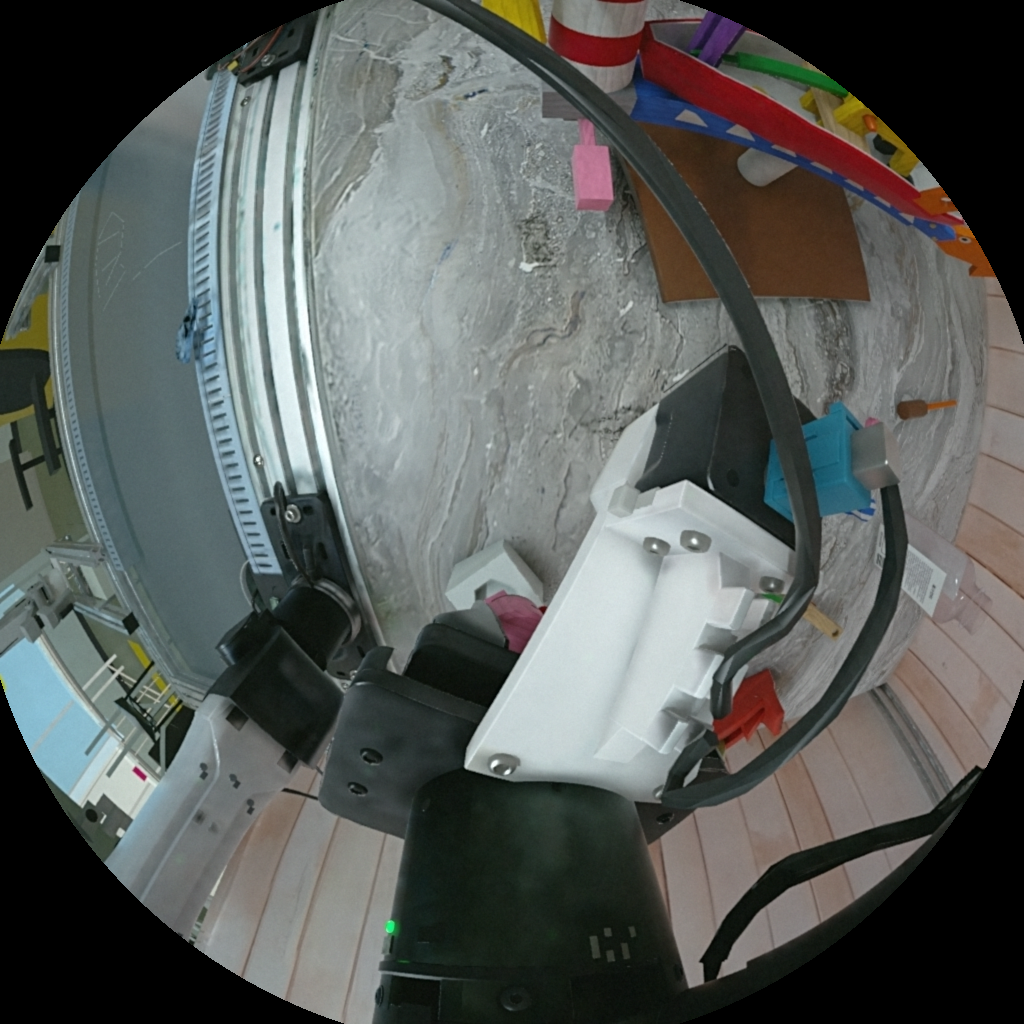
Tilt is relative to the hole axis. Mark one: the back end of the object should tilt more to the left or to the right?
left

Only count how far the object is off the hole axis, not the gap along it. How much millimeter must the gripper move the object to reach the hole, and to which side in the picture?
3.4 mm to the left

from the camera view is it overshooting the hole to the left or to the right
to the right

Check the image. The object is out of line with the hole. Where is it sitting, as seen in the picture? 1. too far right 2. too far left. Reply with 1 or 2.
1

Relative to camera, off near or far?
Near
